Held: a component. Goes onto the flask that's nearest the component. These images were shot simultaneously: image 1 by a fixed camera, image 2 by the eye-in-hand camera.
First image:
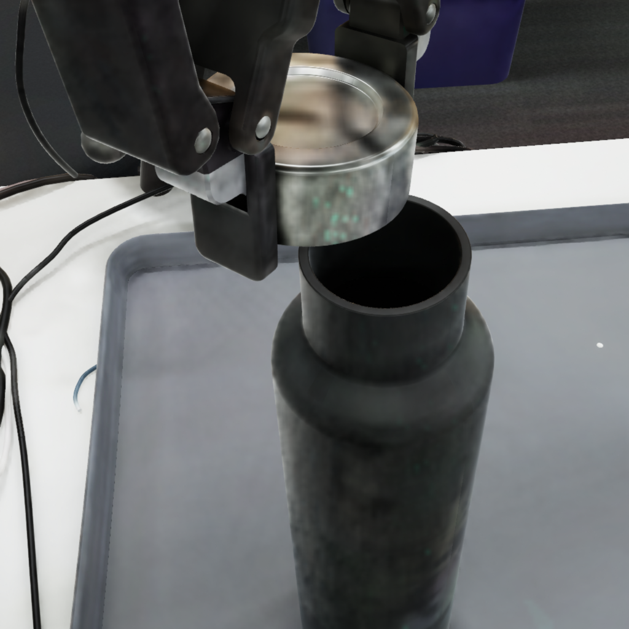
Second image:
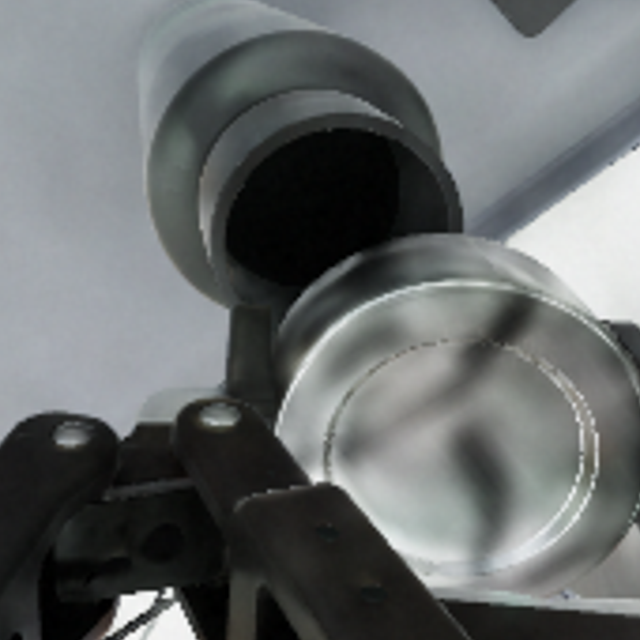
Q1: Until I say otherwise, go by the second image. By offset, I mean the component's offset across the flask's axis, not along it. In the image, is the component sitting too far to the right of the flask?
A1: Yes
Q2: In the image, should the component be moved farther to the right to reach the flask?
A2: No
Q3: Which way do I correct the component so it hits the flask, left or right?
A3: left
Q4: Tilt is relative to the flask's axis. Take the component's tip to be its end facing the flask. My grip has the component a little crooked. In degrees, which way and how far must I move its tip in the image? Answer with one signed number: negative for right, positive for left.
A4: 8°
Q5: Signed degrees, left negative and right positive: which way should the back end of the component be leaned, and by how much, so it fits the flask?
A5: +8°
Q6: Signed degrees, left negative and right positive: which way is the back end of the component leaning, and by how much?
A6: -8°
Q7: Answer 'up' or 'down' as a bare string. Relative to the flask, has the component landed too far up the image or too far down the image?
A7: down
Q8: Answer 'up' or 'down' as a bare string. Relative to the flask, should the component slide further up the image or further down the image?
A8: up
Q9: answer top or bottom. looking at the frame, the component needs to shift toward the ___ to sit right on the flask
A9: top
